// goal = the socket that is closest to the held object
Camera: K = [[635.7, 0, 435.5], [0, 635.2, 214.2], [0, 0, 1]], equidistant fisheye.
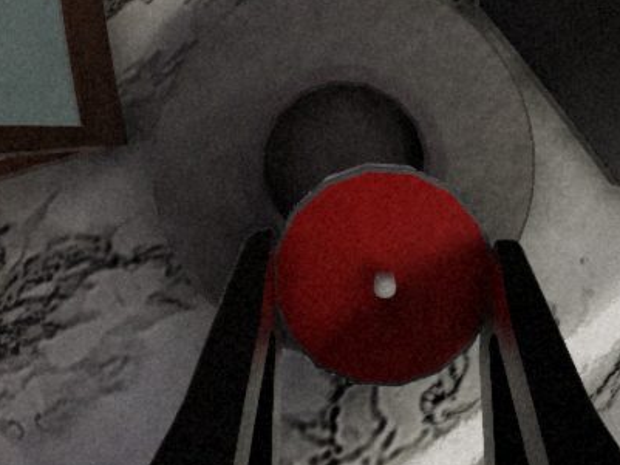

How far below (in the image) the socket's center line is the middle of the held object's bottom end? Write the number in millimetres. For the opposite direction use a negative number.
16.9
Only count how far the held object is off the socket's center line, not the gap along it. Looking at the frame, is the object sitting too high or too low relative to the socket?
Too low
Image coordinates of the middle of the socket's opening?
[343, 168]
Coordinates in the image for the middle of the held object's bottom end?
[381, 264]
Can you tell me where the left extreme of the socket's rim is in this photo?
[255, 169]
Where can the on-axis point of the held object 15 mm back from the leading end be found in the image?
[384, 282]
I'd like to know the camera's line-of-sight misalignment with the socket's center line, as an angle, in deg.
3
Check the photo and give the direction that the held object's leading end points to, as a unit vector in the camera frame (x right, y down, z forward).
[-0.12, -0.12, 0.99]
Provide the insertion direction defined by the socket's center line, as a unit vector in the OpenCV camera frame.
[-0.14, -0.13, 0.98]
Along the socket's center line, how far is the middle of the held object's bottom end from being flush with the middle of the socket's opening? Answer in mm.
Unclear when looking along the axis: roughly 16 to 31 mm. A side view would settle it.
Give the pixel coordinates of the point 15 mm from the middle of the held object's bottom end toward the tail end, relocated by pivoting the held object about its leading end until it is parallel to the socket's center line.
[385, 283]
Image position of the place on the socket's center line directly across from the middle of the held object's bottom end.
[341, 175]
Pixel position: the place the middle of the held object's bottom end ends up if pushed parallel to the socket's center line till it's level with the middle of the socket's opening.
[375, 241]
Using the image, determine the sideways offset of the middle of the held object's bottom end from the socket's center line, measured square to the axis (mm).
18.3
